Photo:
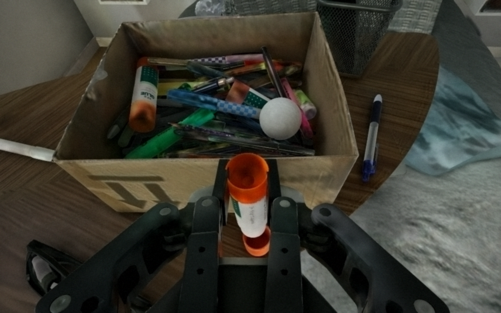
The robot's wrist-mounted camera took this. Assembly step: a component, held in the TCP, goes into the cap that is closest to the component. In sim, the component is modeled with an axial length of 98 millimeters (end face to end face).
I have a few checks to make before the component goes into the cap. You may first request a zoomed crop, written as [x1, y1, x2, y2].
[200, 160, 300, 260]
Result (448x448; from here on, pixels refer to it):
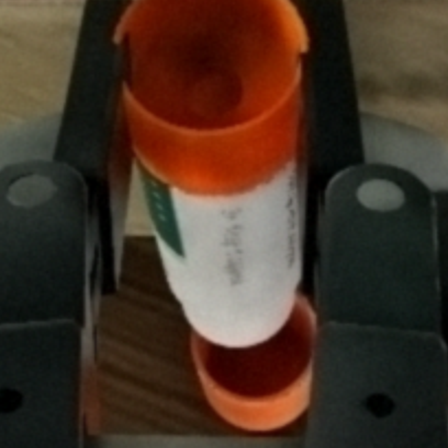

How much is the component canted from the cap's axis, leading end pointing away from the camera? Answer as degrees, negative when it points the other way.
1

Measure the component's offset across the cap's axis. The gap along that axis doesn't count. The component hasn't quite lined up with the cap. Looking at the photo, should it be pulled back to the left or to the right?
It should be pulled back to the right.

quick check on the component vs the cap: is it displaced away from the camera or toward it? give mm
away from the camera, 8.6 mm

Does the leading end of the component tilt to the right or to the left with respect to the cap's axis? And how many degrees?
1° left

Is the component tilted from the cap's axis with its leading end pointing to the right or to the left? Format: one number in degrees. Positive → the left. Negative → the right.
1

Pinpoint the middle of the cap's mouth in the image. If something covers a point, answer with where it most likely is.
x=255, y=336

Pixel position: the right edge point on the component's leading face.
x=294, y=281

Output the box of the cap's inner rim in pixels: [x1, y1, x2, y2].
[197, 280, 313, 396]

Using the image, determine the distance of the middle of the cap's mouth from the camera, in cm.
24.1 cm

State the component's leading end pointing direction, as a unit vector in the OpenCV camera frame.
[0.05, 0.55, 0.83]

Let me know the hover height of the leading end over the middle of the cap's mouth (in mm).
5.1

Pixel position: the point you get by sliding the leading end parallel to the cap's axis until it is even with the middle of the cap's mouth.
x=238, y=297
